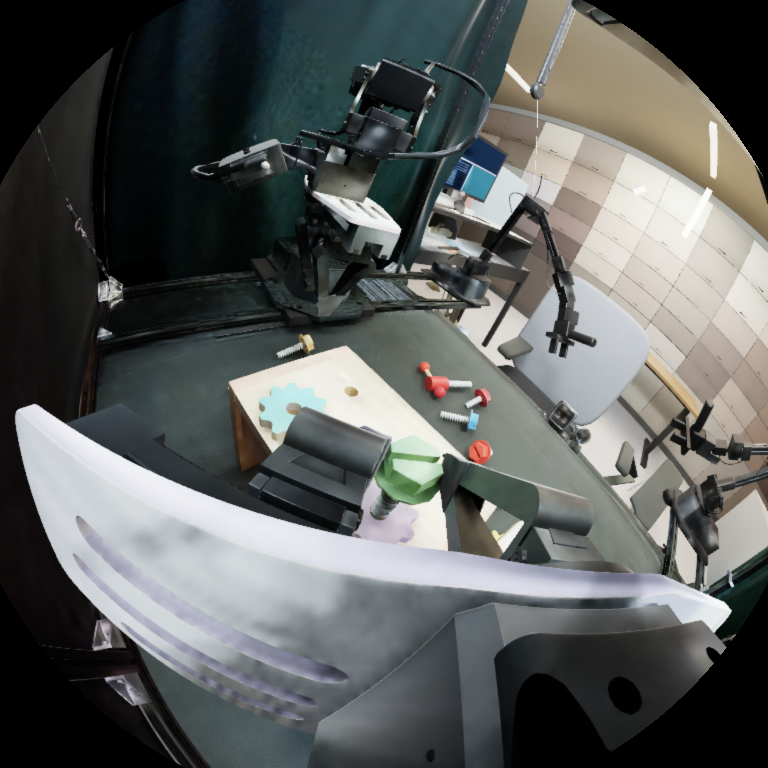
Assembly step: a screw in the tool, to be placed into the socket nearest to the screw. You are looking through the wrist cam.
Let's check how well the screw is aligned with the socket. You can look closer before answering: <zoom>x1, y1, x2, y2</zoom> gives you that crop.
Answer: <zoom>330, 450, 430, 550</zoom>
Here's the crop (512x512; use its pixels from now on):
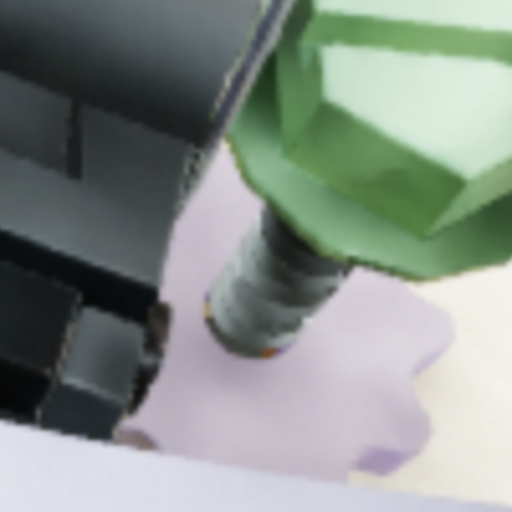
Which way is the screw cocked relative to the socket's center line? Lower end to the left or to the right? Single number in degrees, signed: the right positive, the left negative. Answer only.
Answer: 0.2
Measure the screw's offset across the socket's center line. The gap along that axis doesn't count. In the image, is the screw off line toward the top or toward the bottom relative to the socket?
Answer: Toward the bottom
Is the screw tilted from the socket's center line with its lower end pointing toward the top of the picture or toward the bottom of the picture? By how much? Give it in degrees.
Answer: Down, 0.8°
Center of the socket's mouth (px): (252, 313)
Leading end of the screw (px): (250, 308)
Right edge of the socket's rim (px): (300, 319)
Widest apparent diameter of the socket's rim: 99 px
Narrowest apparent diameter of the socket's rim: 85 px
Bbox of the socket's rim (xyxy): [204, 269, 299, 359]
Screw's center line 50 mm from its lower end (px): (408, 87)
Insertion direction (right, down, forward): [-0.30, 0.71, 0.63]
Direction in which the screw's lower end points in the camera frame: [-0.30, 0.72, 0.62]
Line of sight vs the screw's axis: 29.6°
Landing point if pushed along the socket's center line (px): (236, 326)
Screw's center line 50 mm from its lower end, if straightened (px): (410, 94)
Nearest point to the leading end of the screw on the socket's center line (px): (266, 295)
